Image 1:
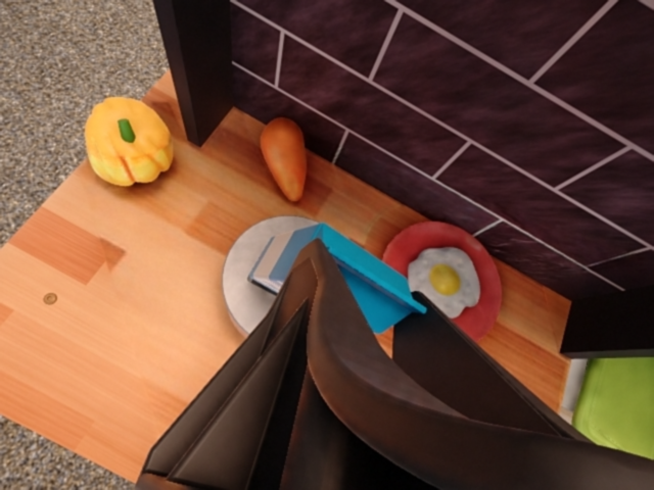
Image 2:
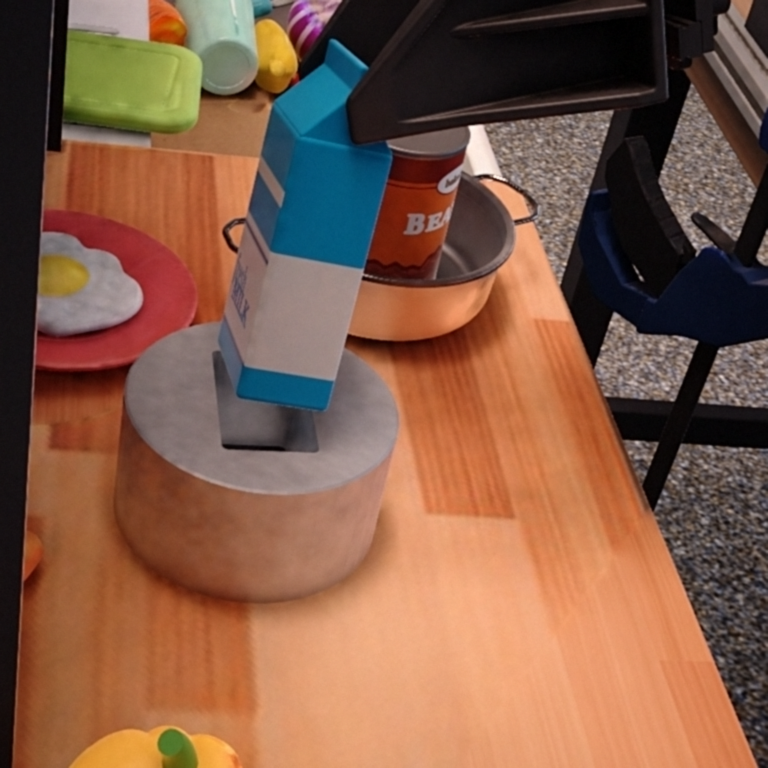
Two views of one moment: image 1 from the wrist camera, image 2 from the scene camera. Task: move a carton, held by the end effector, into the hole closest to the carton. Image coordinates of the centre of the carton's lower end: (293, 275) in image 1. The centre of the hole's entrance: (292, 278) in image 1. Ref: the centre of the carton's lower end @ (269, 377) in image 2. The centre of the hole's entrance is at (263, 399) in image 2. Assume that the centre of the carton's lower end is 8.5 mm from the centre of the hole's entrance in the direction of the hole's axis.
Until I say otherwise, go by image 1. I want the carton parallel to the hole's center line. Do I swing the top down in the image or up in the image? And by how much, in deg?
13 degrees up

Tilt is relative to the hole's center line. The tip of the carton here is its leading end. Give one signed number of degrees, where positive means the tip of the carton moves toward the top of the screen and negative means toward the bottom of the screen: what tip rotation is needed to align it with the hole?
-13
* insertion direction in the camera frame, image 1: [-0.21, 0.30, 0.93]

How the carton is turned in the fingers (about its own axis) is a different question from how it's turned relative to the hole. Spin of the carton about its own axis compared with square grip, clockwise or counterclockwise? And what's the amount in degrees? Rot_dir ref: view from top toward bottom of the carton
5 degrees clockwise
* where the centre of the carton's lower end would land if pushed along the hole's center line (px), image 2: (265, 400)
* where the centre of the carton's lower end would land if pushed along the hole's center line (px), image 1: (291, 278)
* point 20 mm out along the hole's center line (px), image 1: (296, 270)
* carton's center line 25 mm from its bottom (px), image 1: (308, 276)
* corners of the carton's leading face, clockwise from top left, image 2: (215, 343), (299, 357), (327, 414), (235, 400)
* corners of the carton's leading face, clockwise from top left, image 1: (271, 235), (334, 274), (313, 314), (247, 276)
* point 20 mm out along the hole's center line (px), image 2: (273, 344)

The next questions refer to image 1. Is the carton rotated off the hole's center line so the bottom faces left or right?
left

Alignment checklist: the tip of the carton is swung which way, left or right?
left
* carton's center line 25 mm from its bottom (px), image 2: (289, 295)

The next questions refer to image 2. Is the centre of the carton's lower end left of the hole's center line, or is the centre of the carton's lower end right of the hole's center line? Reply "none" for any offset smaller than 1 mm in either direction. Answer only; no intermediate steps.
none

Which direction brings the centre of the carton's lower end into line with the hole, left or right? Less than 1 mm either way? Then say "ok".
ok
